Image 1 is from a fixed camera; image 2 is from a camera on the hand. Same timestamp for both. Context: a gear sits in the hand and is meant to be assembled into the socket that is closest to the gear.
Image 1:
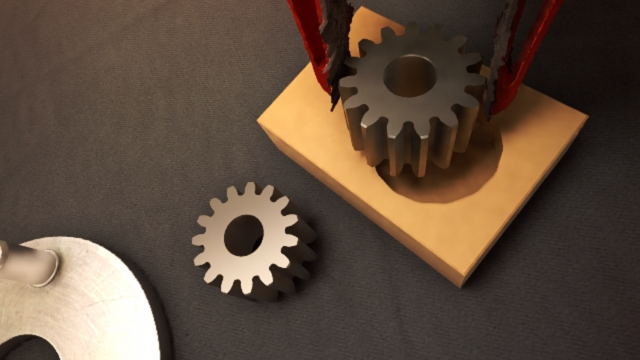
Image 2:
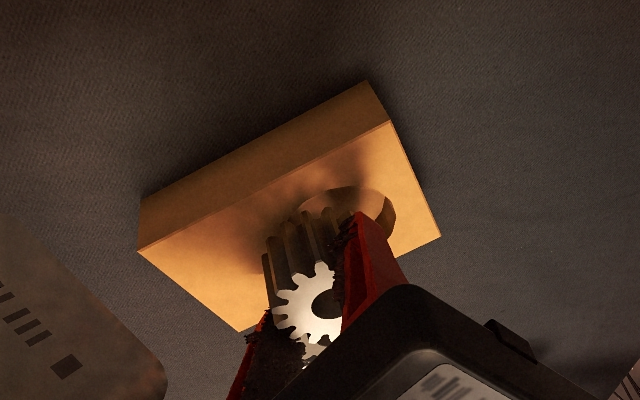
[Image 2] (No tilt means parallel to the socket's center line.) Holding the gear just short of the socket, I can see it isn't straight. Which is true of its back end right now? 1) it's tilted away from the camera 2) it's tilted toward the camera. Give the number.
2
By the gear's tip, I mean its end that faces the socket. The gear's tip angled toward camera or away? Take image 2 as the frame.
away
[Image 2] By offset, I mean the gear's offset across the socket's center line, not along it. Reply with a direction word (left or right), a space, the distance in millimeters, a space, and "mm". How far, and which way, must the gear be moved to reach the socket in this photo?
right 10.2 mm
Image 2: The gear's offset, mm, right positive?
-10.2 mm
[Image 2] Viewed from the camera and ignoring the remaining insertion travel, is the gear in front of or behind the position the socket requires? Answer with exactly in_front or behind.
behind
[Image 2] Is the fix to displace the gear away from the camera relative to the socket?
No
